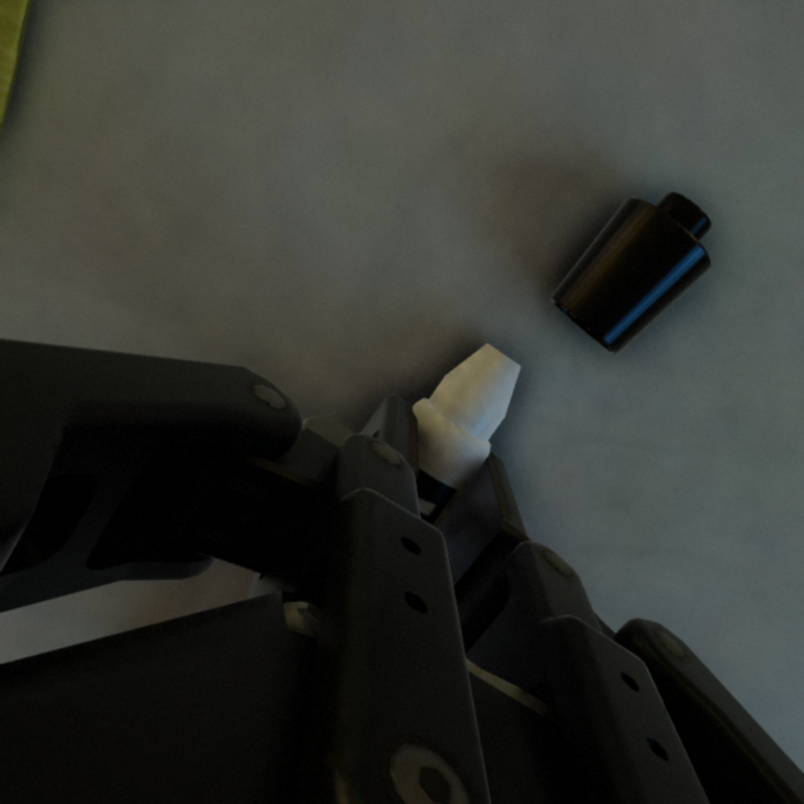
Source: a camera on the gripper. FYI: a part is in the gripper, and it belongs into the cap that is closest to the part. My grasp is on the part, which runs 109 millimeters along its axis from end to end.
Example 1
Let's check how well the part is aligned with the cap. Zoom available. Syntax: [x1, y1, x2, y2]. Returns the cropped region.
[330, 190, 710, 570]
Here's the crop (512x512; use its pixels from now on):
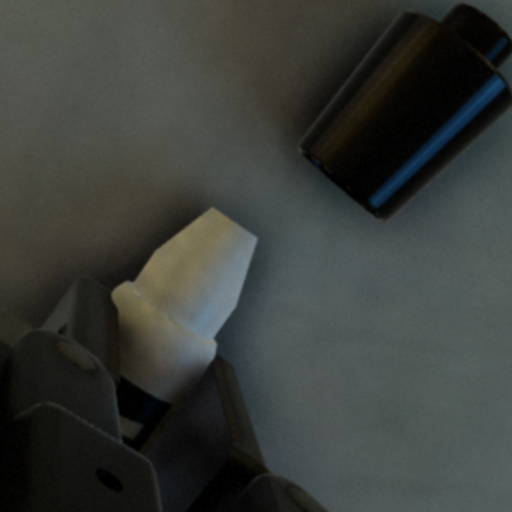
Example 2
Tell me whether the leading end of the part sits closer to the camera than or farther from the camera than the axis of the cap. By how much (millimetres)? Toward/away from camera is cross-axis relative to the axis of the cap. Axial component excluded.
Unclear from this view: probably between 2.0 mm closer and 12.0 mm farther. A closer look or another angle would help.
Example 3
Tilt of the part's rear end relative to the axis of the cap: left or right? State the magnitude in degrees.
right, 7°
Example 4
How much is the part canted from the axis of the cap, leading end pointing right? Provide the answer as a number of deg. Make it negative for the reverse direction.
-7
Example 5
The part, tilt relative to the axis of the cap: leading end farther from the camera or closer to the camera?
farther
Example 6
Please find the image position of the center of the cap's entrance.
(340, 184)
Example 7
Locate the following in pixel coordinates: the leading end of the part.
(235, 222)
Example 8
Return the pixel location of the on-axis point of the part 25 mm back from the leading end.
(138, 359)
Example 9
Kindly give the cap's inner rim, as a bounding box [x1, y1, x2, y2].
[301, 150, 380, 219]
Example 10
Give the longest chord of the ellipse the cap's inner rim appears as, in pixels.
105 px
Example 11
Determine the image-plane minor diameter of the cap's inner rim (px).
6 px
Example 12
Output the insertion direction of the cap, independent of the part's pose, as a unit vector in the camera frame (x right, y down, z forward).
[0.64, -0.74, -0.20]
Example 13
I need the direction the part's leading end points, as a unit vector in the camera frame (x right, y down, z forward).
[0.56, -0.82, -0.14]
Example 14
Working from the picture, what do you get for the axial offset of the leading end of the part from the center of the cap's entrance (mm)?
13.7 mm
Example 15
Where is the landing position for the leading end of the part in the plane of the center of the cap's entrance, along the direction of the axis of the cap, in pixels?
(299, 150)
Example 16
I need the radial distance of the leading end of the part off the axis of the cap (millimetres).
7.8 mm
